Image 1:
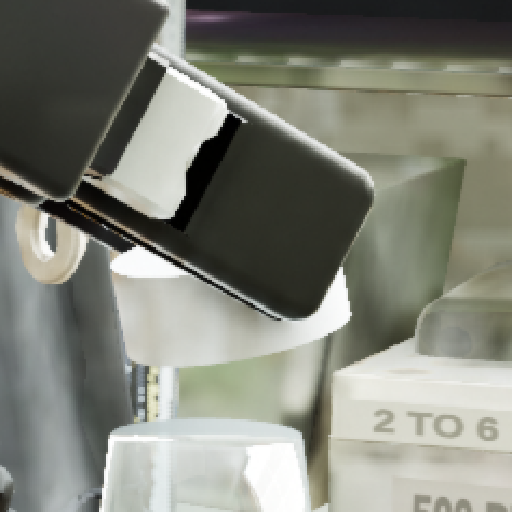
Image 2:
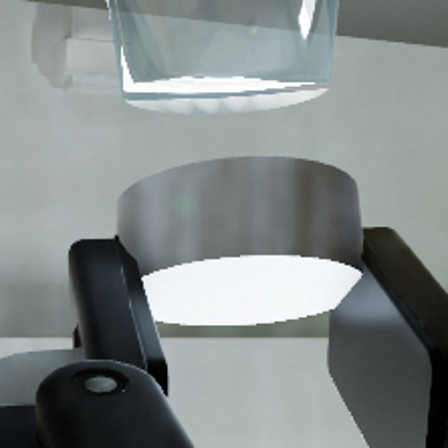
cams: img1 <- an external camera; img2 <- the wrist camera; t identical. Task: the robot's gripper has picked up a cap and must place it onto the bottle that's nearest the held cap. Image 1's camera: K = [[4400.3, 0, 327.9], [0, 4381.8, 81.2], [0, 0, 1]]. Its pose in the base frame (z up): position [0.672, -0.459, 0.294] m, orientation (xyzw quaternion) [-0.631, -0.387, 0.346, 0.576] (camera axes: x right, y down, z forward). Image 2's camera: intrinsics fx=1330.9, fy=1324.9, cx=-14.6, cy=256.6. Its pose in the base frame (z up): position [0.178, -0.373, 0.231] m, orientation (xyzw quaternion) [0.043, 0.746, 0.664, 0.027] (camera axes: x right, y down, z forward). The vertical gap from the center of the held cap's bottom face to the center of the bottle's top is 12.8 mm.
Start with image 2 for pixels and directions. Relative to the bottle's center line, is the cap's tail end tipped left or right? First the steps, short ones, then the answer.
Leading end at (235, 201)
10 mm back along its center line: (240, 278)
If it were straight, that would be at (238, 281)
The difference has a component of 2.8 px right
At about 8.3 px/mm, that's 2.8 / 8.3 = 0.3 mm
Its tail end leans asin(0.3 / 10) = 2° that way, so its leading end points left
=> Right
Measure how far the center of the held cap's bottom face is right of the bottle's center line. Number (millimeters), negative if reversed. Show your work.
Leading end at (235, 201), bottle at (225, 91)
Gap along the axis ≈ 12.8 mm
Pushed straight on, it lands at (231, 100)
Its miss has a component of 5.2 px right
Scale that way ≈ 8.24 px/mm
Offset = 5.2 / 8.24 = 0.6 mm
=> +0.6
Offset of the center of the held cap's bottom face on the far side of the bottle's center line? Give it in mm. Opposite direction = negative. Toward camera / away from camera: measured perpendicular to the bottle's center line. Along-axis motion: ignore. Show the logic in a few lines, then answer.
Image 2: leading end at (235, 201), bottle at (225, 91)
Image 1: leading end at (239, 334), bottle at (206, 434)
Let g be the gap along the axis, d the offset away from image 2's camera, and s the offset to the right in image 2
s ≈ 0.6 mm
In image 2 it looks 13.7 mm out along the axis: 0.97 g + 0.23 d = 13.7
In image 1 it looks 4.2 mm across the axis (right is positive): 0.86 d - 0.51 s = 4.2
Solving: g = 12.9 mm, d = 5.2 mm
=> +5.2
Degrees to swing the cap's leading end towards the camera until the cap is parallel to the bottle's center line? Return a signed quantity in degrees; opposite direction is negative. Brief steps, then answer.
If it were straight, the cap would be seen about 81° from end-on
It's seen about 70° from end-on
Its tail end leans 81 - 70 = 11° closer to the camera, so its leading end points farther from the camera
=> +11
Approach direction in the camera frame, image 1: [-0.01, 1.00, 0.10]
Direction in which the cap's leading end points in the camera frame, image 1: [0.17, 0.97, 0.17]
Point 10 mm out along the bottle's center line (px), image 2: (228, 172)
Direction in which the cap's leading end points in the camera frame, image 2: [-0.01, -0.95, 0.31]
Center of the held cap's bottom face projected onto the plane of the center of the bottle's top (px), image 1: (238, 430)
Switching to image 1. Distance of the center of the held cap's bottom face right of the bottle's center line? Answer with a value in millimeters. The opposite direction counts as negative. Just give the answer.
+4.2
